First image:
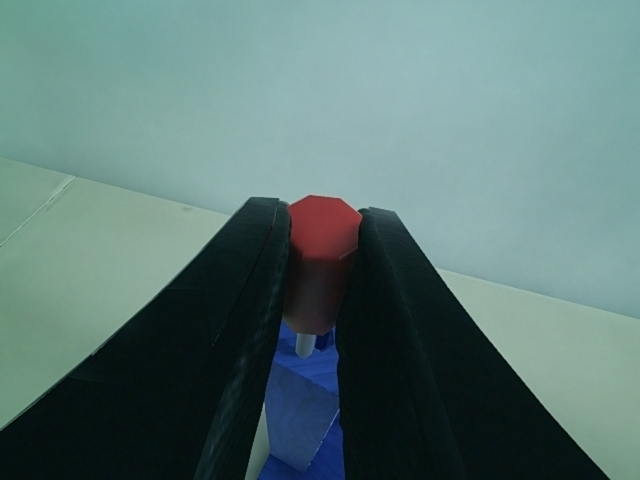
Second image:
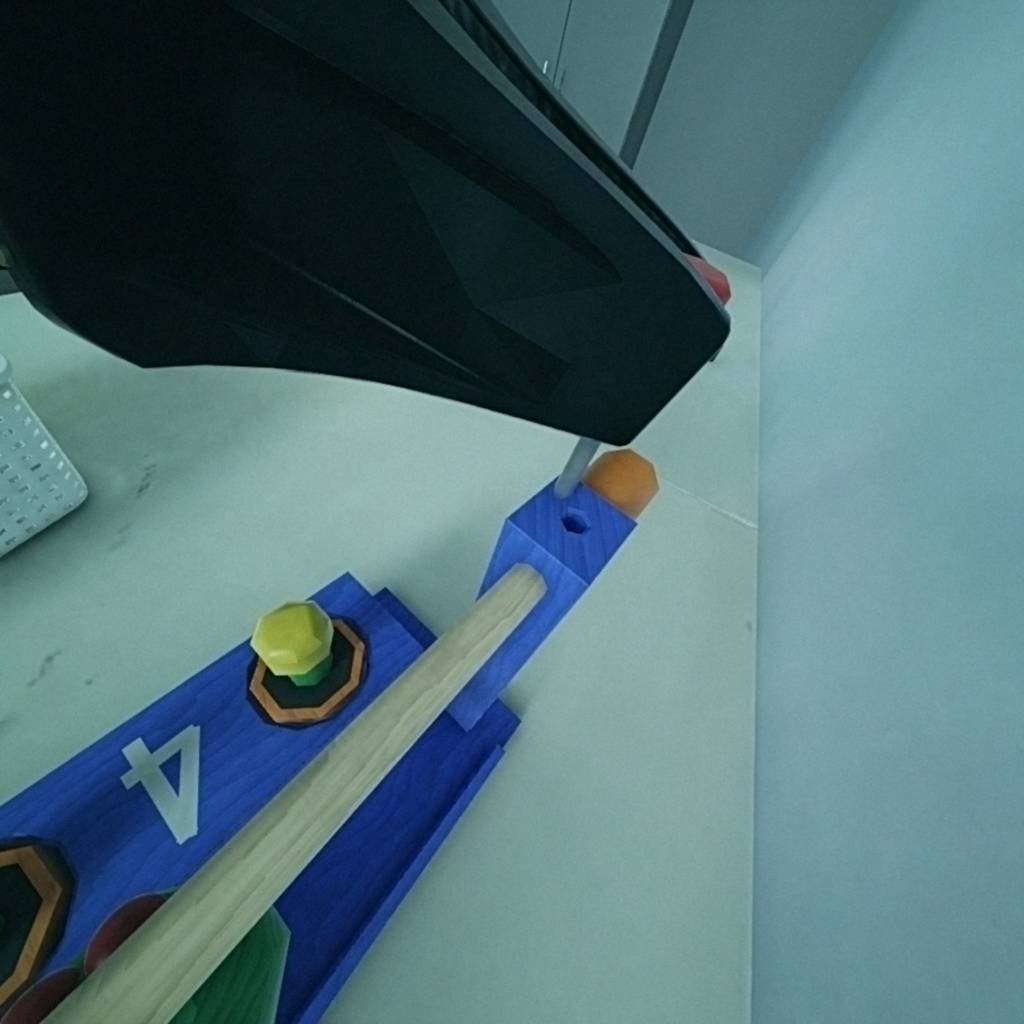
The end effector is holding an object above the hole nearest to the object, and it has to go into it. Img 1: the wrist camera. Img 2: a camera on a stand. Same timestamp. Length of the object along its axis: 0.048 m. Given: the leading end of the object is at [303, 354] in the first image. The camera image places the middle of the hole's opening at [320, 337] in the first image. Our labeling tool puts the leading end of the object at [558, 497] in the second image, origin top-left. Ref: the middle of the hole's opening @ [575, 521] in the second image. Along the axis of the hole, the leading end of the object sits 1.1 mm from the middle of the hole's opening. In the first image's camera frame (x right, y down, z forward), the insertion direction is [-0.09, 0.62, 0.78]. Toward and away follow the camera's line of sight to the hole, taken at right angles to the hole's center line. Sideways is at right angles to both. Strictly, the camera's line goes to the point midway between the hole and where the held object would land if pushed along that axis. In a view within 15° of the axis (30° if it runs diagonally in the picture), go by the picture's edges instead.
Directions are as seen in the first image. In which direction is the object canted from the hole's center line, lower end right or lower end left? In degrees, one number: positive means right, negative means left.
0
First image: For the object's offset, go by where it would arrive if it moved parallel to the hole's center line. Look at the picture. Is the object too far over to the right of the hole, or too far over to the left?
left
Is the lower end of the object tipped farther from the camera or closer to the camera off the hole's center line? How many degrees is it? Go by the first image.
Closer, 2°
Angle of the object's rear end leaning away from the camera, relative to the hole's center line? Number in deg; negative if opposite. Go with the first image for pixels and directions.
2
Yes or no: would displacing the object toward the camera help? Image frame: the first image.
No
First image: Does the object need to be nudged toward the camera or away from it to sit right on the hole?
Away from it
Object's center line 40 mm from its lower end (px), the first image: [318, 256]
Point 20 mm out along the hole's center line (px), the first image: [328, 299]
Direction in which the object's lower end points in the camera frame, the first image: [-0.10, 0.64, 0.76]
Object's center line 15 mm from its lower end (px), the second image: [585, 449]
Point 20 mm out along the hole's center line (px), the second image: [615, 455]
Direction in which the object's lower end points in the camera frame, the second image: [-0.26, 0.61, 0.75]
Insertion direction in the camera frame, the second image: [-0.24, 0.62, 0.75]
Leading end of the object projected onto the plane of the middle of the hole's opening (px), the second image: [557, 500]
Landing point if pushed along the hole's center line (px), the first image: [303, 355]
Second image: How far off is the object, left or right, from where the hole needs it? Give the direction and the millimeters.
6 mm left
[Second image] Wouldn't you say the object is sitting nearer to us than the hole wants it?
No
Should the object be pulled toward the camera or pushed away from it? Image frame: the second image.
pulled
